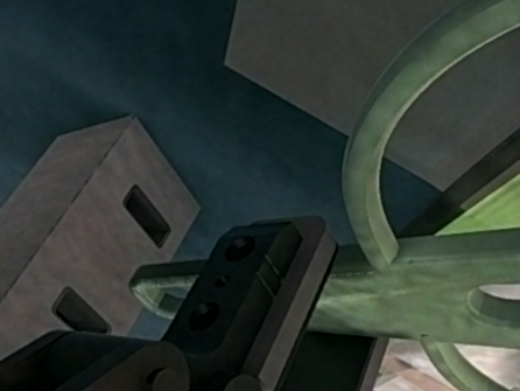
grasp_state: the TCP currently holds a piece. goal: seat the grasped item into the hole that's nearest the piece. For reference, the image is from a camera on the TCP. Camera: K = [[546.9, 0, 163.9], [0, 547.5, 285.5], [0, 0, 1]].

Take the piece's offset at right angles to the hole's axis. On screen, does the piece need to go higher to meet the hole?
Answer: No
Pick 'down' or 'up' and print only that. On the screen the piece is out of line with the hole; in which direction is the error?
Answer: up
